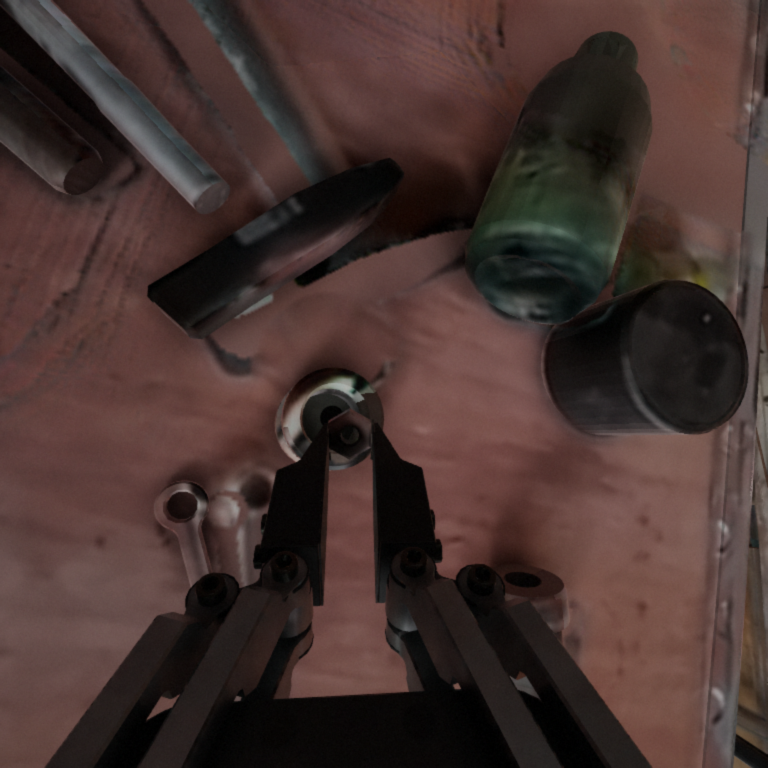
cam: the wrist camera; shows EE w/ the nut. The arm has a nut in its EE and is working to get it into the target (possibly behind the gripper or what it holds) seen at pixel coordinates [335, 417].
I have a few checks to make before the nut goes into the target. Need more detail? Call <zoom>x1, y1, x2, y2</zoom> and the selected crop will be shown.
<zoom>260, 380, 420, 540</zoom>
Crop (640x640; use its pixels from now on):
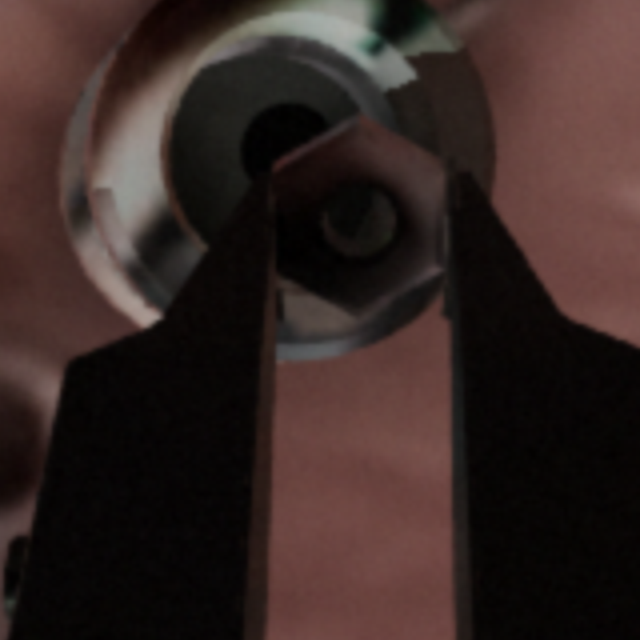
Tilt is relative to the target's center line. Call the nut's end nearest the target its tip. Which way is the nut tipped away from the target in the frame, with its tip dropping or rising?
rising
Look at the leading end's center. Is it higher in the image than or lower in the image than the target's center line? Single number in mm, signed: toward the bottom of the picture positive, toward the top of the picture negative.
5
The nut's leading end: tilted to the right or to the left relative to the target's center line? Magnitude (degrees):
12° right
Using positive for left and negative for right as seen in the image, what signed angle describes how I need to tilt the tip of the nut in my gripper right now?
12°
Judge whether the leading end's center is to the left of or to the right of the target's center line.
right
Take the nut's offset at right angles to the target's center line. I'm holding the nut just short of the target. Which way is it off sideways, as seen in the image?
Right.
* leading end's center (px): [359, 204]
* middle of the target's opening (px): [303, 151]
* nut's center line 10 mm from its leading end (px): [358, 222]
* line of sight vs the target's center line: 11°
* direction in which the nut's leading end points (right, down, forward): [-0.07, -0.03, 1.00]
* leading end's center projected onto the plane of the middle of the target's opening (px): [333, 207]
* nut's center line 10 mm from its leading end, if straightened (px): [385, 202]
